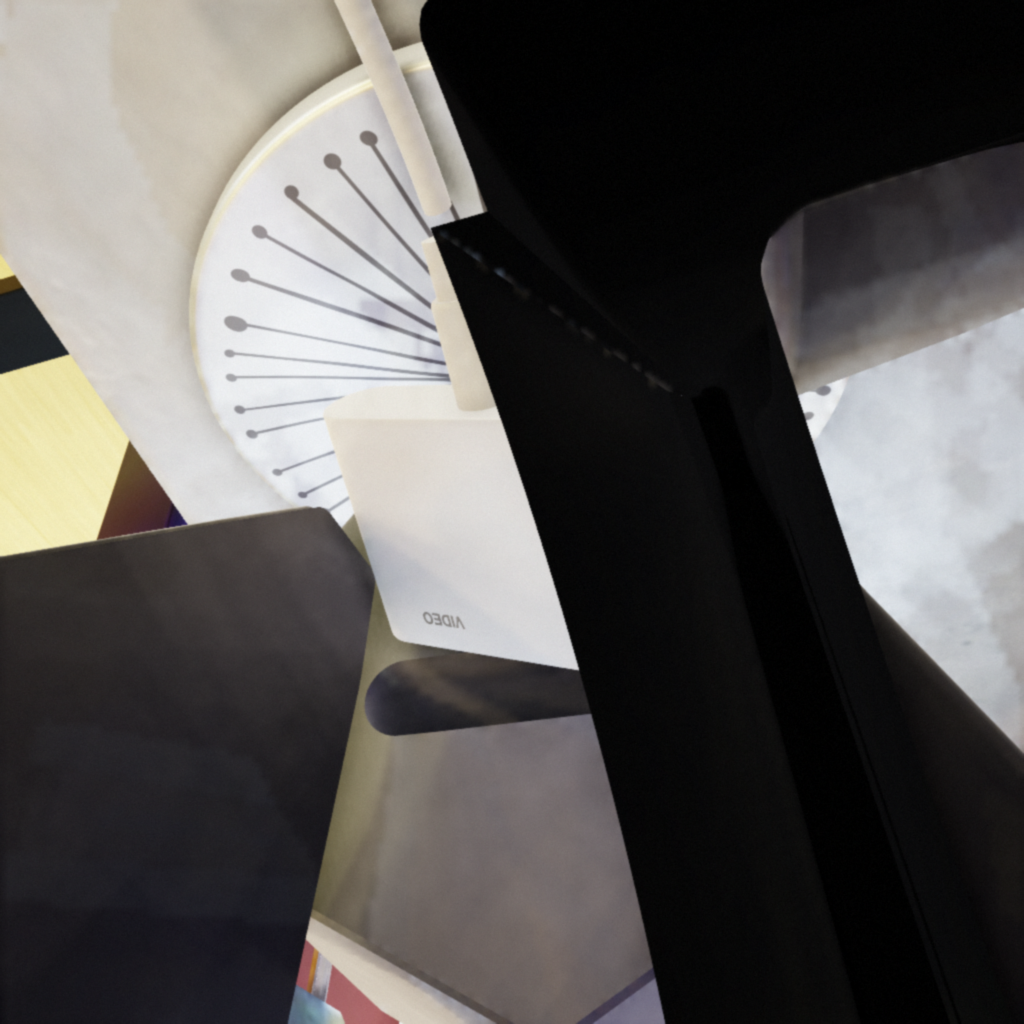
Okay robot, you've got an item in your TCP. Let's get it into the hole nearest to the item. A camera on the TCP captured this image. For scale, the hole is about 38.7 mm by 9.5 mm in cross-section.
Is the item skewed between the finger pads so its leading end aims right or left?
left
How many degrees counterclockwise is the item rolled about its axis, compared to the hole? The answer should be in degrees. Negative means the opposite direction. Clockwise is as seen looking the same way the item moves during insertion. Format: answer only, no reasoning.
-27
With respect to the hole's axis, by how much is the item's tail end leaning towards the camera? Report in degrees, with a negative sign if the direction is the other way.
-22
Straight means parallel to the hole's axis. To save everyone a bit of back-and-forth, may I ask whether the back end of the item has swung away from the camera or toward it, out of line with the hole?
Away
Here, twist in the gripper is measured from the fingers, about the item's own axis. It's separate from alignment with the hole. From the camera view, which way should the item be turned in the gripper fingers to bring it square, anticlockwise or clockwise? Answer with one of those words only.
anticlockwise
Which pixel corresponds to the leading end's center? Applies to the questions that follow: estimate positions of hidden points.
[543, 638]
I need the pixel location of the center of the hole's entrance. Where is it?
[537, 680]
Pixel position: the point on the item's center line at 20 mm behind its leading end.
[500, 460]
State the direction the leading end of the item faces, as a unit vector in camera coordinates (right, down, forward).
[0.22, 0.88, 0.41]
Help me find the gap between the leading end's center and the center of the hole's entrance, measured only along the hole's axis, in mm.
6.7
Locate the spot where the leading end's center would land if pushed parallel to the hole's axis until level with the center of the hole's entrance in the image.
[555, 673]
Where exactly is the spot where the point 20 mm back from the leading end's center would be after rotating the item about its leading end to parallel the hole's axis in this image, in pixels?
[501, 510]
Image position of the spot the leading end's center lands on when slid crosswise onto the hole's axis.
[525, 645]
